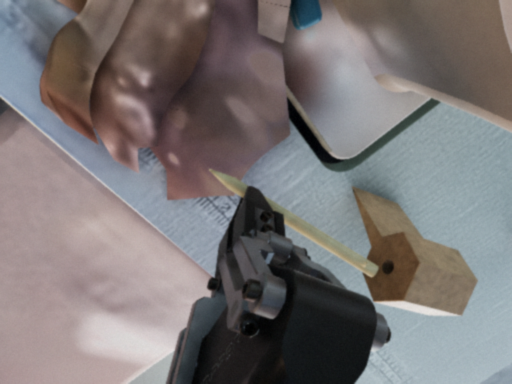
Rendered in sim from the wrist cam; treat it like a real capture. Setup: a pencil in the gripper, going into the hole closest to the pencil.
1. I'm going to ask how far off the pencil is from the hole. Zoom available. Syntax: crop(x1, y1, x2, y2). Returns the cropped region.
crop(320, 220, 420, 320)
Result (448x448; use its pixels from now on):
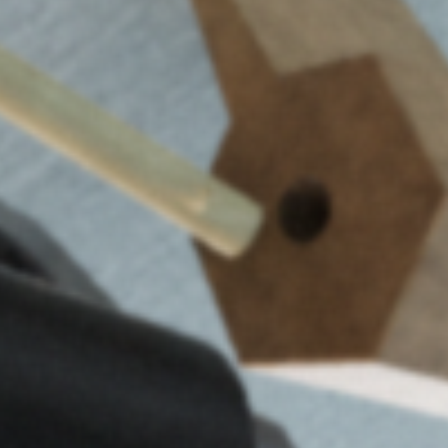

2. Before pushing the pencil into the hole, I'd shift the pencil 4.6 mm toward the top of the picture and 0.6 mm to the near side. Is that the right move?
Not yet. Swing the pencil's rear end 16 degrees toward the bottom of the picture and 21 degrees to the near side, pivoting on its leading end. Then make that move, and guide it straight in.
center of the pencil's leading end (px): [244, 231]
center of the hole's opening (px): [304, 210]
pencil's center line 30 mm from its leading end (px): [40, 105]
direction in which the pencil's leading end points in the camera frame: [0.85, 0.53, -0.02]

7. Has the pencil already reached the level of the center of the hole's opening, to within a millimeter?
no
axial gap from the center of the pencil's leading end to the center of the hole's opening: 8.1 mm
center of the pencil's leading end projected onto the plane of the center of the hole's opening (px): [292, 244]
